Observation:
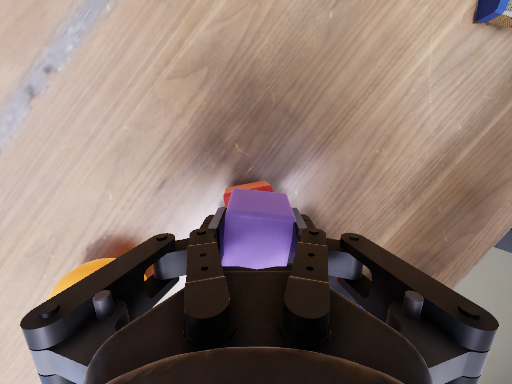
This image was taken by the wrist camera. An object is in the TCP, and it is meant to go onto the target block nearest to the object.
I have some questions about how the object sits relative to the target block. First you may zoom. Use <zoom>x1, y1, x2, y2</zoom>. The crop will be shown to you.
<zoom>190, 150, 310, 270</zoom>
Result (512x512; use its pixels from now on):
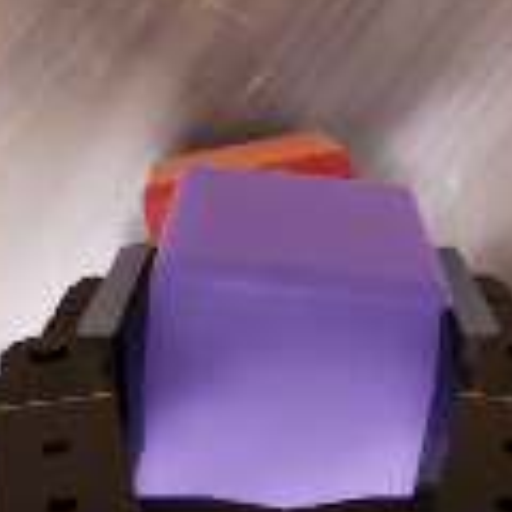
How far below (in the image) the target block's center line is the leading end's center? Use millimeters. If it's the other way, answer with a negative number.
-2
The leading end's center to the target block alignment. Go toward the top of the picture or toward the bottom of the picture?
down
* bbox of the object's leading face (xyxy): [165, 158, 415, 383]
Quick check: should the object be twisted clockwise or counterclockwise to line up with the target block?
counterclockwise
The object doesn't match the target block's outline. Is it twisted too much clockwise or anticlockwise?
clockwise
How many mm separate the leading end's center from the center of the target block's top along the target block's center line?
Can't tell exactly when looking along the axis: probably 0 to 20 mm. A side view would help.
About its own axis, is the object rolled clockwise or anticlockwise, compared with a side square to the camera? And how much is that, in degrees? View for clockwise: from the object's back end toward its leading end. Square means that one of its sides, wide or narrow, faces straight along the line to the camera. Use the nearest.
clockwise, 8 degrees
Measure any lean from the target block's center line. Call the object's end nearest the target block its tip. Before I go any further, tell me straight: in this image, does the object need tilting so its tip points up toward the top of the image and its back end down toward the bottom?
No
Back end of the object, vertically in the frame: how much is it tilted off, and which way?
12°, down
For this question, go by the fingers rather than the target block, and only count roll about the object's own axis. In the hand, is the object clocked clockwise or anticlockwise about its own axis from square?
clockwise
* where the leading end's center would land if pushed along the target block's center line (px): (280, 261)
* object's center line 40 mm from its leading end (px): (286, 401)
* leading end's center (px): (285, 275)
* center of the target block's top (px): (265, 272)
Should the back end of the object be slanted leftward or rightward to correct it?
It should be slanted rightward.
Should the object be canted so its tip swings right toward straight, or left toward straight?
Left
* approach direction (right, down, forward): [-0.09, -0.15, 0.99]
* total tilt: 13 degrees
